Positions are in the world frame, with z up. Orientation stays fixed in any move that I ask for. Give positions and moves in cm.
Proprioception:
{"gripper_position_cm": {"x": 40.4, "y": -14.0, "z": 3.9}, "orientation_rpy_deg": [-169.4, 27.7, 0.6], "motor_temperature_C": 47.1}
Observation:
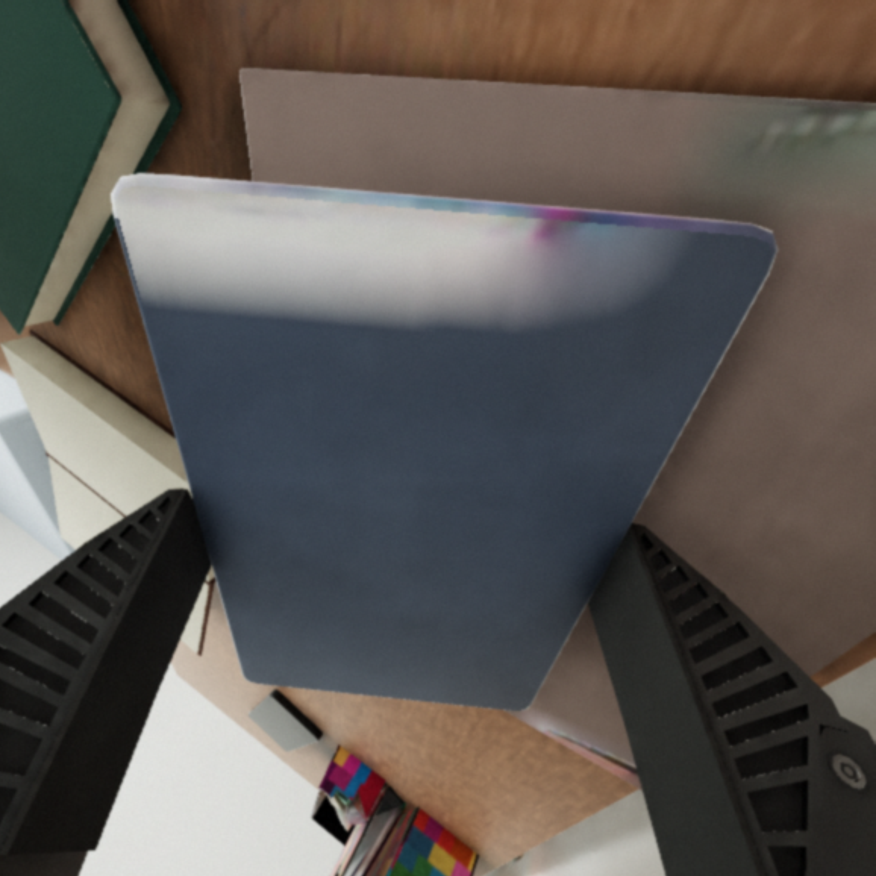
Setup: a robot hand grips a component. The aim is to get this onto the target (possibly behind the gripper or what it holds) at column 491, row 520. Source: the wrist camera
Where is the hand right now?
{"x": 40.4, "y": -14.0, "z": 3.9}
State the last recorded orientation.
[-169.4, 27.7, 0.6]
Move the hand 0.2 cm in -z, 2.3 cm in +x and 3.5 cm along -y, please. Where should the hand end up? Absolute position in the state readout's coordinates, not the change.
{"x": 42.7, "y": -17.5, "z": 3.7}
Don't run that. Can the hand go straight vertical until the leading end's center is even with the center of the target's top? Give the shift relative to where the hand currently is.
{"x": 0.0, "y": 0.0, "z": -4.0}
